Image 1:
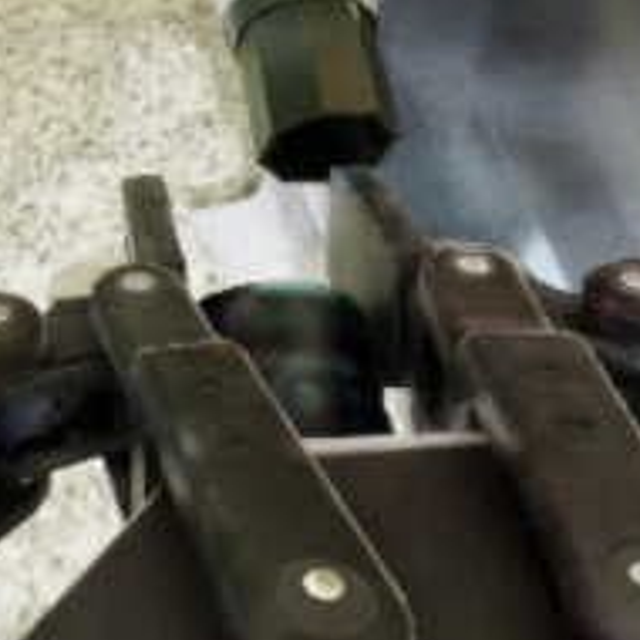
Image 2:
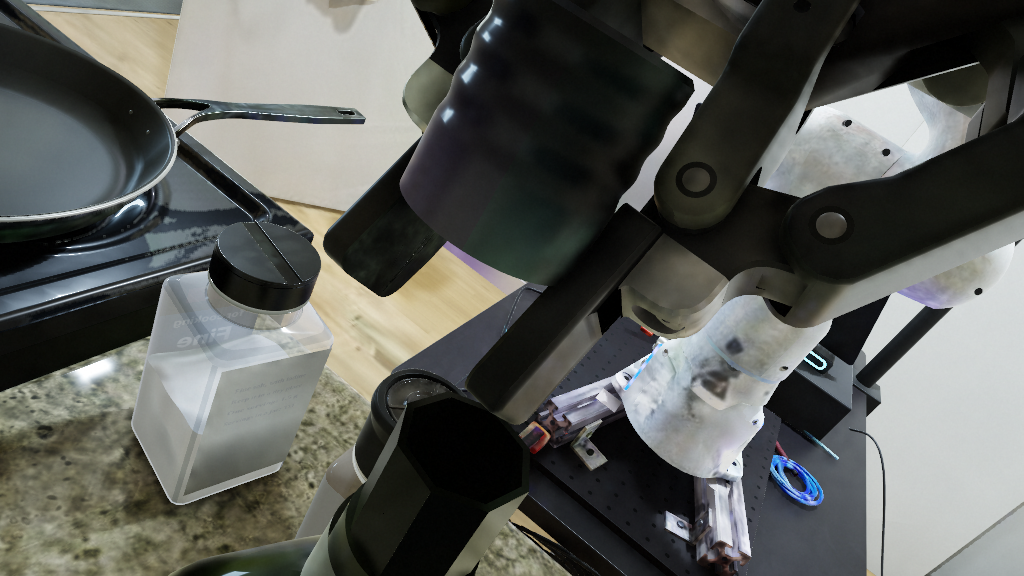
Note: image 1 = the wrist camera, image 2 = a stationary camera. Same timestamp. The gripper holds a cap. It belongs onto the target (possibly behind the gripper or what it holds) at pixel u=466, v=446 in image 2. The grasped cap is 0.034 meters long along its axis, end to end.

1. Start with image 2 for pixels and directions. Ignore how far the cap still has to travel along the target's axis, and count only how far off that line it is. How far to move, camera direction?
9 mm toward the camera.
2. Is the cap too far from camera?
Yes
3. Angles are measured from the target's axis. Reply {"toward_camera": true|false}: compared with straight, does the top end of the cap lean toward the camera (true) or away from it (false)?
{"toward_camera": false}
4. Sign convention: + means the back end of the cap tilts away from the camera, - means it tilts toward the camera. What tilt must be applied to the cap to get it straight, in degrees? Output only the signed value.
-8
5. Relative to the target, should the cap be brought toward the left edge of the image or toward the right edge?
It should be brought toward the right edge.
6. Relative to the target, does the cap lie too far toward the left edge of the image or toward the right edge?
It lies too far toward the left edge.
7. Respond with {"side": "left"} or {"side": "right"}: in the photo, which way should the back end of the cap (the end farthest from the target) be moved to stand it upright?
{"side": "left"}
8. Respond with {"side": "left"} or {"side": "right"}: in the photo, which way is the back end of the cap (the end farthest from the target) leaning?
{"side": "right"}
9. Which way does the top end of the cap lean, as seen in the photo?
Right
